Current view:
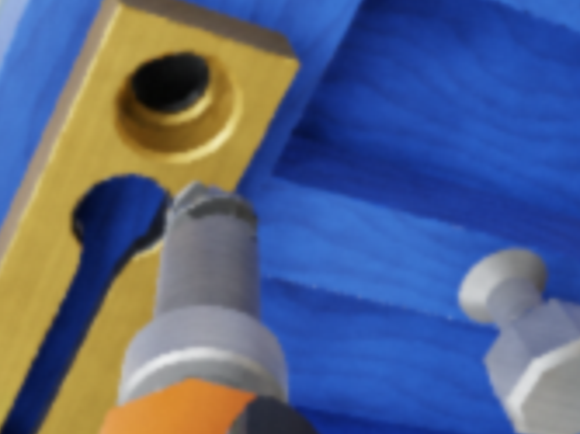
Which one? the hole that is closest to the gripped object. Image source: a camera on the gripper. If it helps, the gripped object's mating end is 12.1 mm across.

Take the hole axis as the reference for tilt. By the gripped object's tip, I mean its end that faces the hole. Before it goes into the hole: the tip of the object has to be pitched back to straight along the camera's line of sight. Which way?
Toward the lens

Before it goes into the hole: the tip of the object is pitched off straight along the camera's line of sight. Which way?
Away from the lens

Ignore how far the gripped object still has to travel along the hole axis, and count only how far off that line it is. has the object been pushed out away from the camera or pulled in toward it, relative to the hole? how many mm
pushed out away from the camera, 2.6 mm

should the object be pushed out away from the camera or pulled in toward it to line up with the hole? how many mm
pulled in toward the camera, 2.6 mm

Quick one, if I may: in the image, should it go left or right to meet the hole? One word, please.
left

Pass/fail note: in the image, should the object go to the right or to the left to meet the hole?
To the left

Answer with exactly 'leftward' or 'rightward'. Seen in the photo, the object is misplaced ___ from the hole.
rightward

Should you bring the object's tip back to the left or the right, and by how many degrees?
The left, 11°
